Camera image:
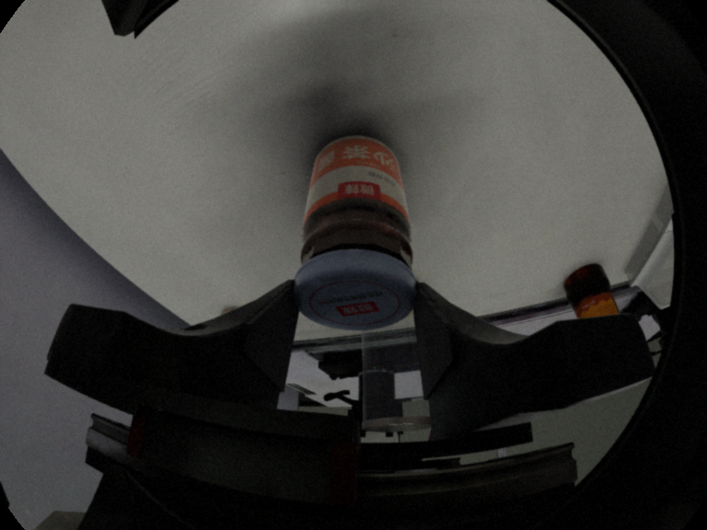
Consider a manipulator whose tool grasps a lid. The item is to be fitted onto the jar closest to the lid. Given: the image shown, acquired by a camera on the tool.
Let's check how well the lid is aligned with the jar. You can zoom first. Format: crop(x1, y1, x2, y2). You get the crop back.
crop(250, 140, 450, 340)
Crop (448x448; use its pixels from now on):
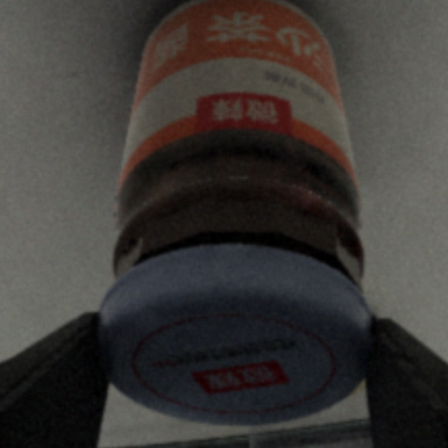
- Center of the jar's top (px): [238, 311]
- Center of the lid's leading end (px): [234, 329]
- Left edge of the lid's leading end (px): [100, 326]
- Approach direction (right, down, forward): [0.01, -0.80, 0.60]
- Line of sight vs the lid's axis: 58°
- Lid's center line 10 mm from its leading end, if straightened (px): [234, 367]
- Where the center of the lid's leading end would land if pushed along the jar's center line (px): [234, 325]
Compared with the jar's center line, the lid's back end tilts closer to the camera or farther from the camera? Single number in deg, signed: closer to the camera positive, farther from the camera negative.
0
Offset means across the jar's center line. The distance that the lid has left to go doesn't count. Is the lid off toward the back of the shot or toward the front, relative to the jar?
Toward the back
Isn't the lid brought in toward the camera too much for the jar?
No
